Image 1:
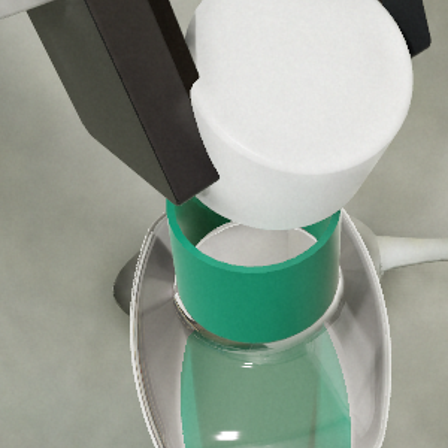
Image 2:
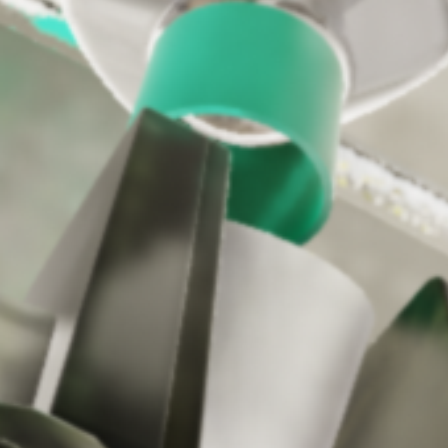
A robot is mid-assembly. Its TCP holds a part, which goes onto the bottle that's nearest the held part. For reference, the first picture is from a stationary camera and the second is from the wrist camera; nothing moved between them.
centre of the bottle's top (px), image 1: (254, 201)
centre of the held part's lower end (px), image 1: (271, 131)
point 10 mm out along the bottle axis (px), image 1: (251, 146)
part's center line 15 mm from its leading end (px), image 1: (297, 75)
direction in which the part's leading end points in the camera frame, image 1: [-0.34, 0.31, 0.89]
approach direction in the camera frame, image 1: [-0.13, 0.58, 0.80]
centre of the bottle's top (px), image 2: (223, 189)
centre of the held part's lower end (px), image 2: (244, 279)
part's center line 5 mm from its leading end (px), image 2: (225, 331)
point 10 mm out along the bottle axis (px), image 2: (205, 273)
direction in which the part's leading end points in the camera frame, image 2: [0.34, -0.87, 0.35]
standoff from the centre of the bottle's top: 9 mm
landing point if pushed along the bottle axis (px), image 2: (258, 199)
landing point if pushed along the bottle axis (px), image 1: (272, 183)

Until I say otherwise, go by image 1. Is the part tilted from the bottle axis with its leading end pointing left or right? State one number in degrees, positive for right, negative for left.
-10

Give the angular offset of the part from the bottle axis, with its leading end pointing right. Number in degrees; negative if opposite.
-10

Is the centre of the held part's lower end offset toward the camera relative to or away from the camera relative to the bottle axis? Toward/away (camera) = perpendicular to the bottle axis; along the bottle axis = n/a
away

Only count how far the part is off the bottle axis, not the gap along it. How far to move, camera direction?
3 mm toward the camera.

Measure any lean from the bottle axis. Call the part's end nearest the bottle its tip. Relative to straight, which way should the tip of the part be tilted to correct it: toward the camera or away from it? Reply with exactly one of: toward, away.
toward

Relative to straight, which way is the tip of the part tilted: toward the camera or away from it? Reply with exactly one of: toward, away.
away

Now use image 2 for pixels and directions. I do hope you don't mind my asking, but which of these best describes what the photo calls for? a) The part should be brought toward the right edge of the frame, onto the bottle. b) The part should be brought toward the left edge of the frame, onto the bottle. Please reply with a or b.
b

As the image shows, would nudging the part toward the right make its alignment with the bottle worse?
Yes
